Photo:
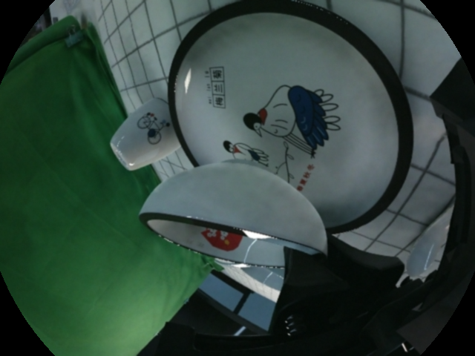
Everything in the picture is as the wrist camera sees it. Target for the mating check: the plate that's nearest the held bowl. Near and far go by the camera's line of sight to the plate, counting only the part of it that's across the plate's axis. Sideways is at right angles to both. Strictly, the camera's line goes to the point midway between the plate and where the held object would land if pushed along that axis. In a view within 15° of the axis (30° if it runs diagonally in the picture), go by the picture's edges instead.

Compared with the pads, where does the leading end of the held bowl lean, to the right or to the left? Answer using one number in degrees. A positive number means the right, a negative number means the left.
12

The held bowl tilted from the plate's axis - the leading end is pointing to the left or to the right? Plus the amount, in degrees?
22° left

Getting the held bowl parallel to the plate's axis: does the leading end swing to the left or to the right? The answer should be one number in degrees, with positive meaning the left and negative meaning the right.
-22

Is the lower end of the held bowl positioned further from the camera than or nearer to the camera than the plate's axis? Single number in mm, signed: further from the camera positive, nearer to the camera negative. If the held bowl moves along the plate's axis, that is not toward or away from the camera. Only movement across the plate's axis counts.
17.3
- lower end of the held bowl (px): (245, 180)
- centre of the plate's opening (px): (258, 152)
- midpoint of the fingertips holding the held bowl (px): (301, 237)
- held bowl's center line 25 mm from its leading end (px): (238, 212)
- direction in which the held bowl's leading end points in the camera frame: [0.22, -0.82, 0.53]
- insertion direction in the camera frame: [0.55, -0.64, 0.54]
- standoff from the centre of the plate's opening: 13.3 mm
